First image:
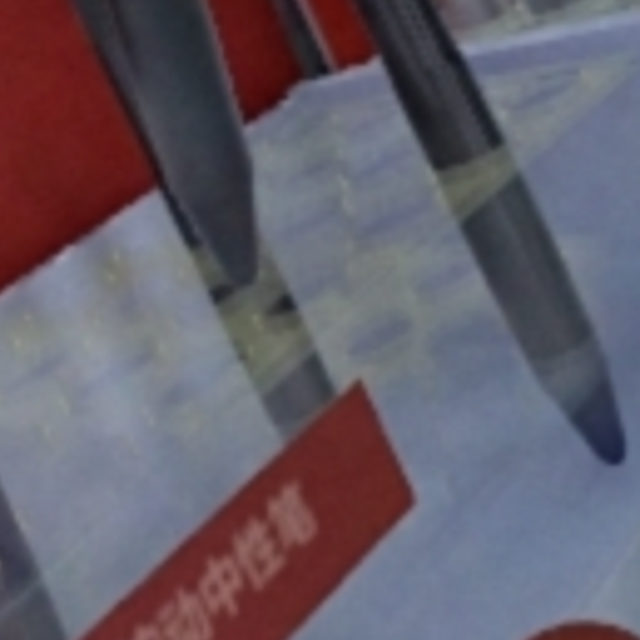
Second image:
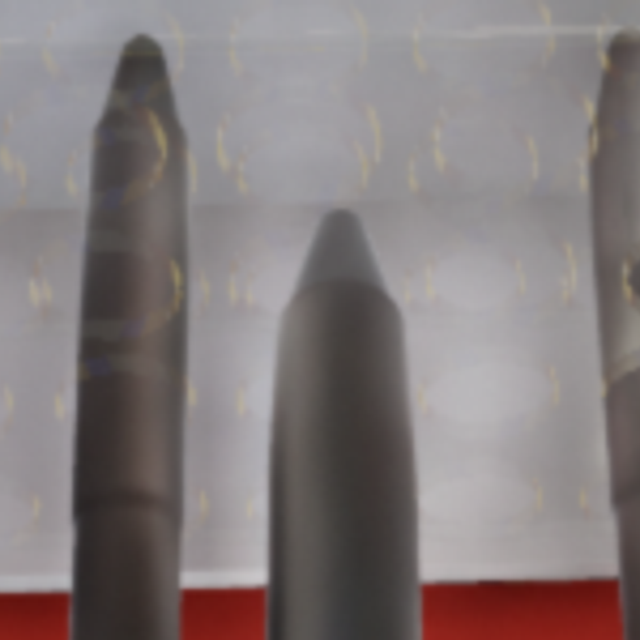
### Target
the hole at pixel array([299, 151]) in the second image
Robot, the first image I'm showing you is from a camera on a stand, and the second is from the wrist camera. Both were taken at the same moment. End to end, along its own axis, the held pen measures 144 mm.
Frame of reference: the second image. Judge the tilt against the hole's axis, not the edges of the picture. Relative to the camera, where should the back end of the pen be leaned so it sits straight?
Away from the camera

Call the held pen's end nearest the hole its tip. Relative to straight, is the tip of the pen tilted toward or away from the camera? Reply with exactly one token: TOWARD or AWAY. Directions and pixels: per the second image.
AWAY

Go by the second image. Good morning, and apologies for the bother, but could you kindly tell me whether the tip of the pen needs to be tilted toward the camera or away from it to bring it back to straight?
Toward

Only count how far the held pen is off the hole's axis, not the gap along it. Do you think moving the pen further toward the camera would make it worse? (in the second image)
No

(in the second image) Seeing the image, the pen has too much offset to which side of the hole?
The right
